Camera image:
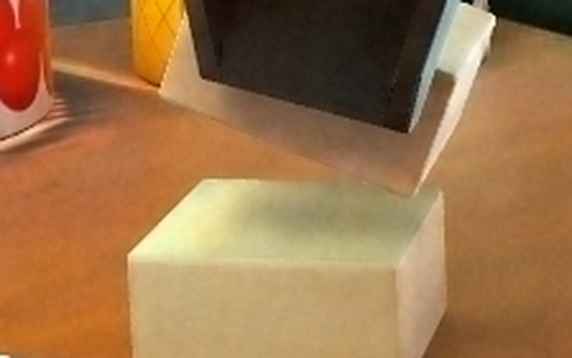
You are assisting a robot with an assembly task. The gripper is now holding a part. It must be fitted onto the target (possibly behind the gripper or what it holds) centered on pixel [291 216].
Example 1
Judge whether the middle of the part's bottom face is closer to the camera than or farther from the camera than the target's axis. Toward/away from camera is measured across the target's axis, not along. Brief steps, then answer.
Leading end at [313, 113], target at [291, 216]
Gap along the axis ≈ 11.4 mm
Pushed straight on, it lands at [318, 211]
Its miss has a component of 4.3 px farther from the camera
Scale that way ≈ 2.63 px/mm
Offset = 4.3 / 2.63 = 1.6 mm
Final answer: Farther

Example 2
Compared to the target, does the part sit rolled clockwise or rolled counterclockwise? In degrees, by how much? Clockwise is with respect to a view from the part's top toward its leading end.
Counterclockwise, 1°

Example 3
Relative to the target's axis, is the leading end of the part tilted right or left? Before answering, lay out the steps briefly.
Leading end at [313, 113]
10 mm back along its center line: [342, 32]
If it were straight, that would be at [310, 26]
The difference has a component of 32.1 px right
At about 8.95 px/mm, that's 32.1 / 8.95 = 3.6 mm
Its top leans asin(3.6 / 10) = 21° that way, so its leading end points left
Final answer: Left

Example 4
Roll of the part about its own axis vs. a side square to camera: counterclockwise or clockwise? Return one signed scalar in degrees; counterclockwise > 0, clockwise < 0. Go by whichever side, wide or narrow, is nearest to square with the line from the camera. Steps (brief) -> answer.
Across its leading end, its midline runs from [194, 64] to [435, 162]
Square to the camera, that would run from [191, 68] to [437, 157]
So it's rolled about 7° clockwise
Final answer: -7

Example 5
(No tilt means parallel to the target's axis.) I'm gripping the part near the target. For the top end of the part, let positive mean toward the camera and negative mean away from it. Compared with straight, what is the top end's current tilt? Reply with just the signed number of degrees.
5

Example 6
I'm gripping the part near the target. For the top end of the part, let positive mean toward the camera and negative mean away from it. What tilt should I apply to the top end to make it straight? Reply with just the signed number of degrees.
-5
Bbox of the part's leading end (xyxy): [154, 35, 456, 203]
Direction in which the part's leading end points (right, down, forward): [-0.32, 0.92, 0.22]
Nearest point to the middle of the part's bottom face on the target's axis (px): [286, 118]
